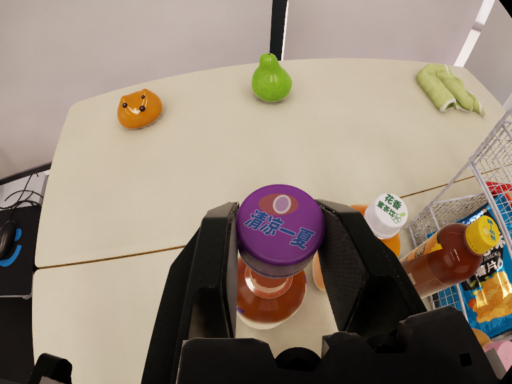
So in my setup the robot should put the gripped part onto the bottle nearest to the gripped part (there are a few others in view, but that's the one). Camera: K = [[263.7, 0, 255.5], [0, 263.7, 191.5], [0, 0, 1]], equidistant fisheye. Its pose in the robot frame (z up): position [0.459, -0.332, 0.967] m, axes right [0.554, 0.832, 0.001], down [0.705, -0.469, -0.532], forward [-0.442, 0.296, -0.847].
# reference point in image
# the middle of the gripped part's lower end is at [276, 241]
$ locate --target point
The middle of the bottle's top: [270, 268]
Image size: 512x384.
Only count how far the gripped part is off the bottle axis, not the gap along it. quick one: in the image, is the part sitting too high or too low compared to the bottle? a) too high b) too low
b

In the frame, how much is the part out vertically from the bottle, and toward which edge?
6.1 mm, toward the bottom edge

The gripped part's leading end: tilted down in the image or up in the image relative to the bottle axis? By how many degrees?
0 degrees

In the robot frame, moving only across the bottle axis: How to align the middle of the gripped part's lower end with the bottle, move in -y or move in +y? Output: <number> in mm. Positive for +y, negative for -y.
4.0

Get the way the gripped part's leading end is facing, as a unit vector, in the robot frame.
[-0.01, -0.01, -1.00]

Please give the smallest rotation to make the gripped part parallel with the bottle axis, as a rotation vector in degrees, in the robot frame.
[0, -1, 0]

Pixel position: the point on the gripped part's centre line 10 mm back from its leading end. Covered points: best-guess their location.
[279, 230]

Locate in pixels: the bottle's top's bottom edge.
[270, 288]

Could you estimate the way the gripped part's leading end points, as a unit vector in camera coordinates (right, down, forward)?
[-0.01, 0.53, 0.85]

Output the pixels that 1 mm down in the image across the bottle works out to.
1.6

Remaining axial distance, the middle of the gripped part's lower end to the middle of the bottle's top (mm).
59.6 mm

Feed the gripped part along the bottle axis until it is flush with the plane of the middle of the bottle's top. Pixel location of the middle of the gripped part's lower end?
[269, 278]

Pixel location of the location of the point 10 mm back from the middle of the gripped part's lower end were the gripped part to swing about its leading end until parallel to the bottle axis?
[278, 230]

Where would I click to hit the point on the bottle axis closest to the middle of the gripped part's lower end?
[277, 226]
